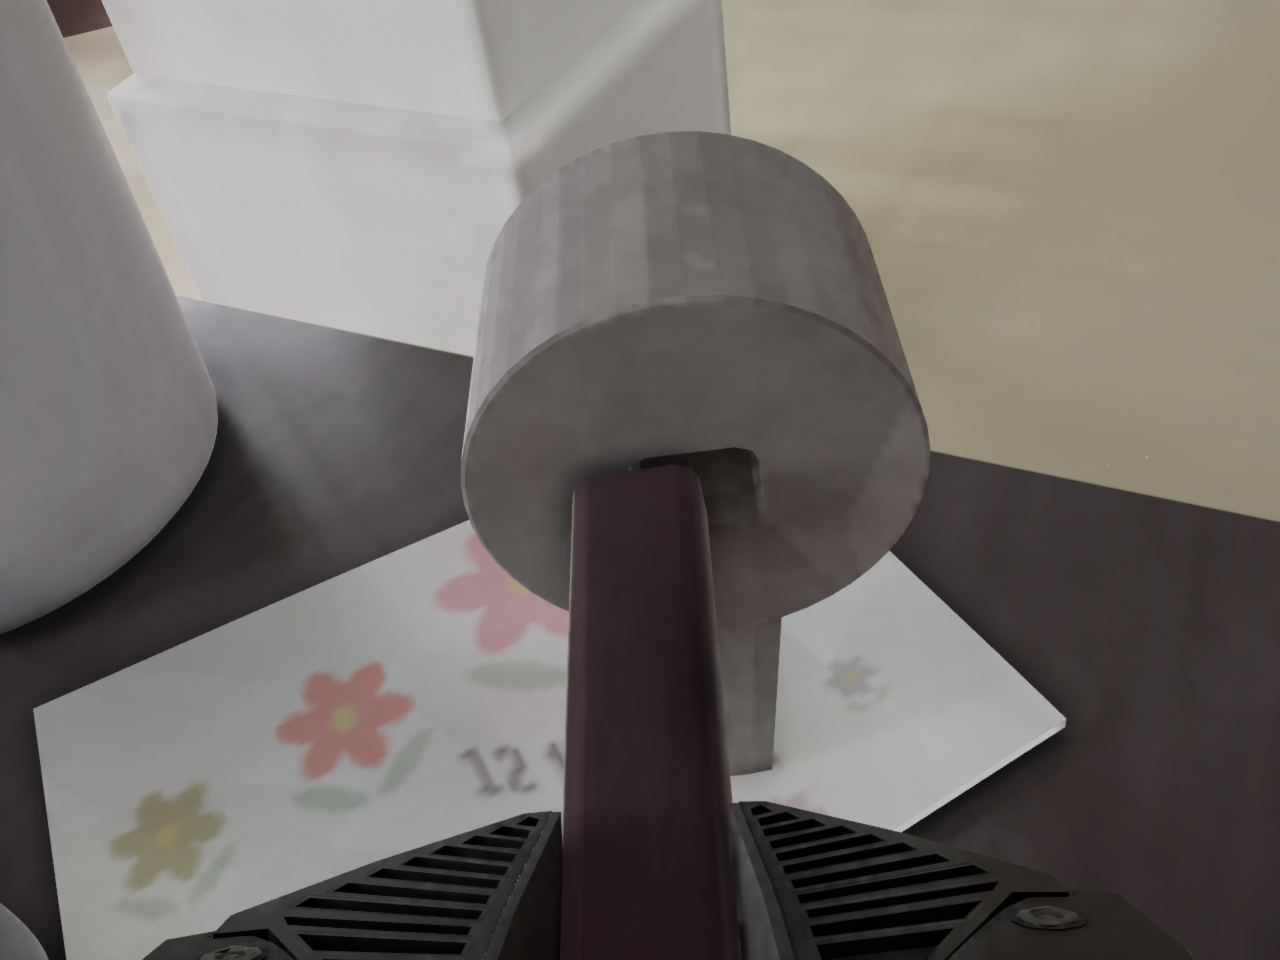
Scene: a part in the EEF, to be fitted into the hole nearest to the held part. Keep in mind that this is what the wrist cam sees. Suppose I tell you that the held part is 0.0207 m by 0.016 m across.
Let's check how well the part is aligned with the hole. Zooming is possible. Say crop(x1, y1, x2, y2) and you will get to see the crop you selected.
crop(340, 310, 860, 830)
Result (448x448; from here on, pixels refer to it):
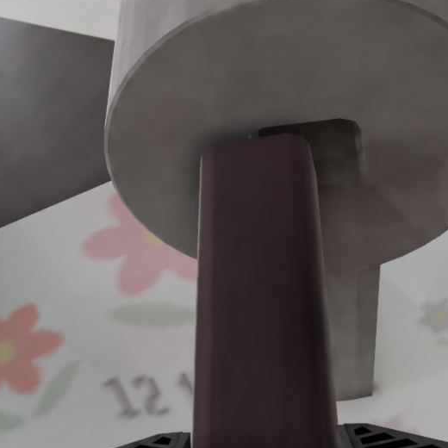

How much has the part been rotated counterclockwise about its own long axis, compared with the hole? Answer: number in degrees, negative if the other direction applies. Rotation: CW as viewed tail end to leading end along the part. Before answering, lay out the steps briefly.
Across its leading end, its midline runs from (205, 176) to (313, 160)
Matched to the hole, that would run from (205, 174) to (313, 162)
So it's rolled about 3° counterclockwise
Answer: 3

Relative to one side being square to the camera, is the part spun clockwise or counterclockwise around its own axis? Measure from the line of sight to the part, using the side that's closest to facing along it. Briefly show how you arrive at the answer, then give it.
Across its leading end, its midline runs from (205, 176) to (313, 160)
Square to the camera, that would run from (204, 170) to (313, 167)
So it's rolled about 10° counterclockwise
Answer: Counterclockwise

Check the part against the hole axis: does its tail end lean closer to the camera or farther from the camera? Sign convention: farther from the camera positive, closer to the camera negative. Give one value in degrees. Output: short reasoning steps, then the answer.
If it were straight, the part would be seen about 46° from end-on
It's seen about 45° from end-on
Its tail end leans 46 - 45 = 1° closer to the camera, so its leading end points farther from the camera
Answer: -1

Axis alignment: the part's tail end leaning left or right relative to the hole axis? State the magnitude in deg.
Left, 1°
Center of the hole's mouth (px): (306, 155)
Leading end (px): (259, 168)
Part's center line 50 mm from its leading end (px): (265, 400)
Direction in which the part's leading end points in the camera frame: [-0.02, -0.69, 0.72]
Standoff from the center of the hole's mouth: 2.5 mm
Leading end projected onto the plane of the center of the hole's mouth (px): (258, 159)
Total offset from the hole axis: 9.1 mm
